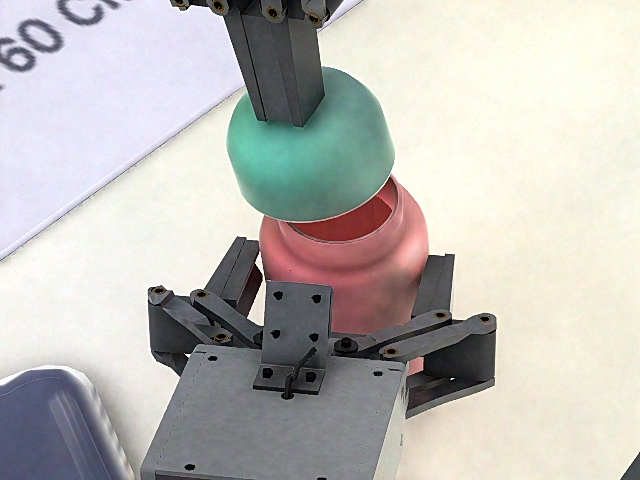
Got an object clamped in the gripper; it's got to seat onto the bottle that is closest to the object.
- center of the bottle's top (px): (338, 198)
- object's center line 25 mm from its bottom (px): (303, 127)
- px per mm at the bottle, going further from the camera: 1.7
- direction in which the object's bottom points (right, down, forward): [0.23, 0.67, 0.70]
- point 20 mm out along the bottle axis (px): (335, 168)
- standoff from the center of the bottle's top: 6 mm
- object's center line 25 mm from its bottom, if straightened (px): (312, 129)
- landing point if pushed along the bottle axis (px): (317, 176)
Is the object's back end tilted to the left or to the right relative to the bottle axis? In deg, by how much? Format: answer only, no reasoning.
left, 8.3°
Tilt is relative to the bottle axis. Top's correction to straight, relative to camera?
4.9° toward the camera.
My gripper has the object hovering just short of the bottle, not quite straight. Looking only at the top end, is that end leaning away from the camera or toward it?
Away from the camera.
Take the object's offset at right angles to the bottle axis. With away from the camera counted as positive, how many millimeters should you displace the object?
-15 mm
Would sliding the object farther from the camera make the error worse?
Yes
